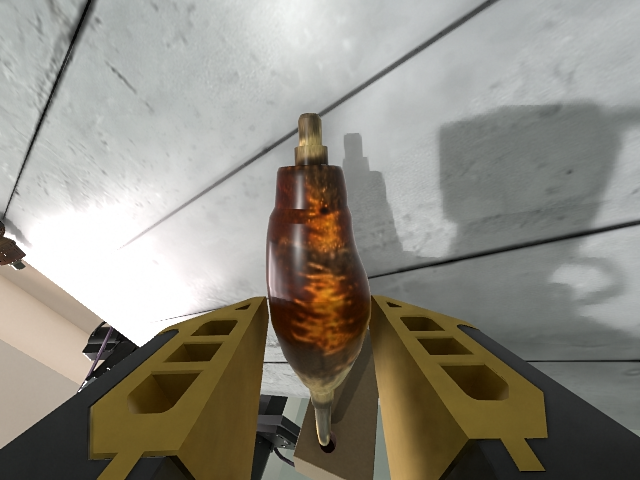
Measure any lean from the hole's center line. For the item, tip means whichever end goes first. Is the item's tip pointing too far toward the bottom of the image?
Yes
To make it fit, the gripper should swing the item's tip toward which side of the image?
Left
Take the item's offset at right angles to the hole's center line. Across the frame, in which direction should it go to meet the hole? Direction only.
right
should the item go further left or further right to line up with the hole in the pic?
further right
